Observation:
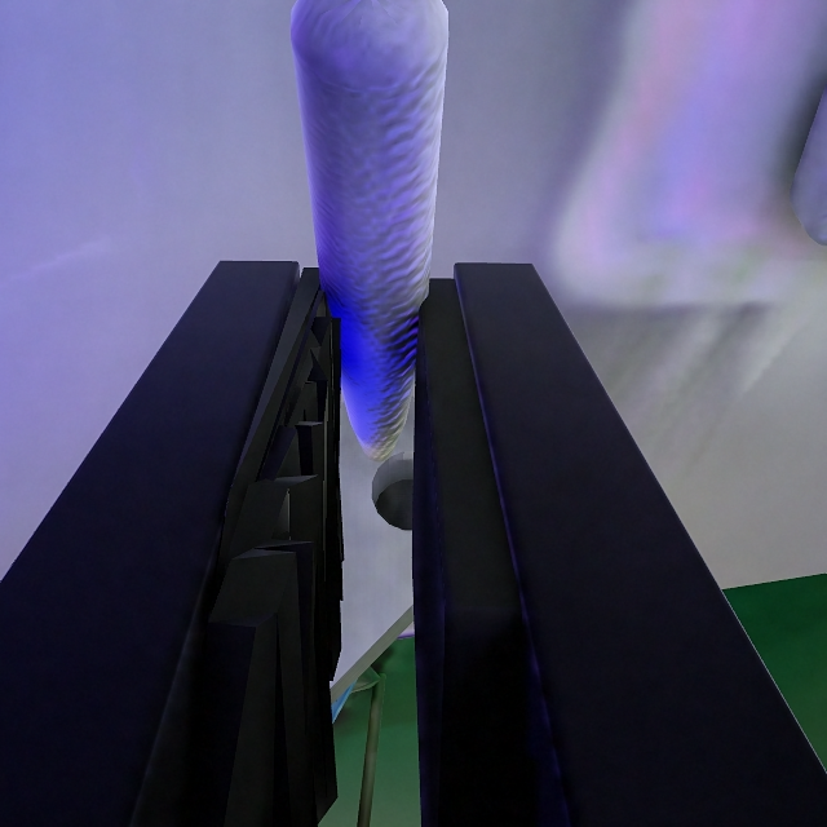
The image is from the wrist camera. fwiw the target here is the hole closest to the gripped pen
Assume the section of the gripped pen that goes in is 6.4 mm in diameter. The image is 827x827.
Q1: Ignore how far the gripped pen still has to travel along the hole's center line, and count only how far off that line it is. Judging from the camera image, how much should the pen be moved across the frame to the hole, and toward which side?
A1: 3.7 mm toward the right
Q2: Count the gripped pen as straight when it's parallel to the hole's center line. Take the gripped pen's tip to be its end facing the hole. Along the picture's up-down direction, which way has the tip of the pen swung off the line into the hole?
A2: Downward
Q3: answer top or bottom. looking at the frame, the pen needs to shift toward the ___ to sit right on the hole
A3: bottom
